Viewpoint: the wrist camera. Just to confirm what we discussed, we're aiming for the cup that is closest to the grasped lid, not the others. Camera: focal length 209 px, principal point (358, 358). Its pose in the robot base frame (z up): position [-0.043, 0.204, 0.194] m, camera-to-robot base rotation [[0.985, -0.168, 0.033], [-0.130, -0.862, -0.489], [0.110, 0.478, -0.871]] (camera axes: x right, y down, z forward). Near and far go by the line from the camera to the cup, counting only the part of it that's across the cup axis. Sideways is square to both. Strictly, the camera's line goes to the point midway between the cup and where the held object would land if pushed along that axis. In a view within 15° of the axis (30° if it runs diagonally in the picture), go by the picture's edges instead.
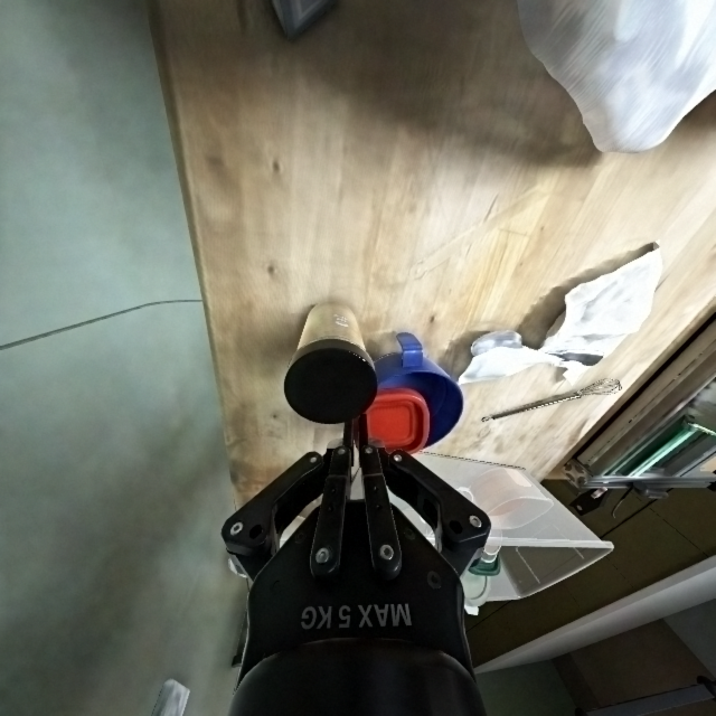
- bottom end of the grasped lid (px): (387, 422)
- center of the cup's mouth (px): (409, 417)
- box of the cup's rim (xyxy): [357, 372, 461, 452]
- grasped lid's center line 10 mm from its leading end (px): (389, 430)
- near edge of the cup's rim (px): (395, 376)
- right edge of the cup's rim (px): (461, 399)
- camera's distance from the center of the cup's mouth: 21.5 cm
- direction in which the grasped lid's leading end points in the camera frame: [-0.02, -0.34, 0.94]
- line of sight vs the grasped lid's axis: 38°
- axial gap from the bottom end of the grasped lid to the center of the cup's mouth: 8.3 mm
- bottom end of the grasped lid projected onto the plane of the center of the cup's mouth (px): (385, 416)
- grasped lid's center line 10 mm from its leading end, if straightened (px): (390, 431)
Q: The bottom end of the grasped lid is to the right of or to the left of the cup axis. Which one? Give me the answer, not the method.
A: left
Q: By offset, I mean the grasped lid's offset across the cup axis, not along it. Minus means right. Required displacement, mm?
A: -21.1 mm
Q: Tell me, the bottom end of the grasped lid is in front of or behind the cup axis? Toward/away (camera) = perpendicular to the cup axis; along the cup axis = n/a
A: in front
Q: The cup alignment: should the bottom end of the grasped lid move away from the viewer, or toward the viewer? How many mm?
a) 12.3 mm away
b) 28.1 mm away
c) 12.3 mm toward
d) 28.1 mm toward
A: a
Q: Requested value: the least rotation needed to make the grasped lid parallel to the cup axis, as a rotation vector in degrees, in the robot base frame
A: [10, 4, 0]
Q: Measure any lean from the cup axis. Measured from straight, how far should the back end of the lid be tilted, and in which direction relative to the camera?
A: 10°, away from the camera
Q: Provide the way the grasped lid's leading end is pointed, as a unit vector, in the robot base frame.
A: [0.07, -0.17, -0.98]
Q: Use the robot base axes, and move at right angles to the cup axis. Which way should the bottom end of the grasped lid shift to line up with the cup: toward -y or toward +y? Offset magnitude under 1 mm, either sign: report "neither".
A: -y
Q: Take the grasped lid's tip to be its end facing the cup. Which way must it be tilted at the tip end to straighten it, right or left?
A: left
